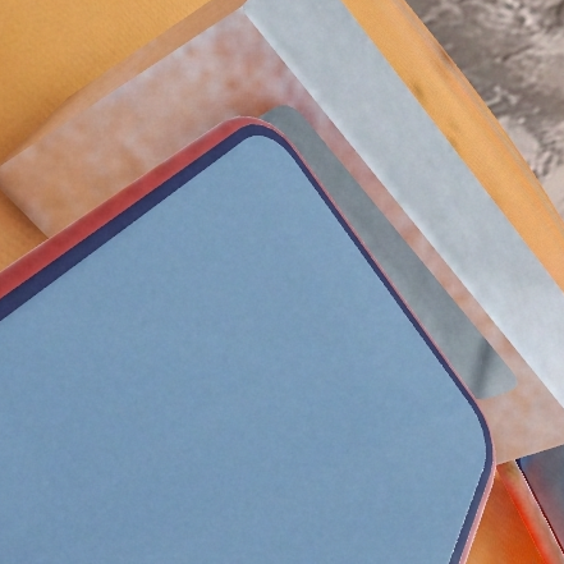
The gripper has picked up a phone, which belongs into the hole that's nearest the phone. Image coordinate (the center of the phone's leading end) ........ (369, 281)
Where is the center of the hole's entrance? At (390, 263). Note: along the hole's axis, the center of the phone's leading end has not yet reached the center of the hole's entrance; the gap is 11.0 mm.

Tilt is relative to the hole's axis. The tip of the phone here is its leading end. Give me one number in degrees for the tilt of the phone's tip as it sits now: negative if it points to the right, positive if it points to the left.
-11.8°
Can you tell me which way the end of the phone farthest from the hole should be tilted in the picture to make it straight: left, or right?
Right
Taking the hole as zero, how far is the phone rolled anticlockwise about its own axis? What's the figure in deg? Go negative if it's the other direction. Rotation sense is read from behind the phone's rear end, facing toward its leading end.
4.3
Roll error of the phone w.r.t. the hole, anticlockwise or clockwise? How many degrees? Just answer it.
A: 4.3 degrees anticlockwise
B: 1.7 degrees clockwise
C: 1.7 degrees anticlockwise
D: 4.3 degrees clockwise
A
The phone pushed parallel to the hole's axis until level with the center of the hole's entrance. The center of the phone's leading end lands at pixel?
(381, 242)
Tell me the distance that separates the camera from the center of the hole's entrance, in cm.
17.2 cm
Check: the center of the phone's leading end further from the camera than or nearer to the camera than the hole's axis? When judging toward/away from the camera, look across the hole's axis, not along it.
Nearer
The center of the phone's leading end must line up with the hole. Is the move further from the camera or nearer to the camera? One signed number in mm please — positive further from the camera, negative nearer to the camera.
4.4
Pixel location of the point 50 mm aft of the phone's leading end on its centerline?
(223, 482)
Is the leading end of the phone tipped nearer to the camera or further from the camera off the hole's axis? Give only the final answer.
Further
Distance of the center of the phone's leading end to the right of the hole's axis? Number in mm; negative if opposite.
-2.9
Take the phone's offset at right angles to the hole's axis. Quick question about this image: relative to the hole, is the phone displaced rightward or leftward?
It's displaced leftward.
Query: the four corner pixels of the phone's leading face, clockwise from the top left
(243, 146), (281, 120), (494, 417), (451, 433)
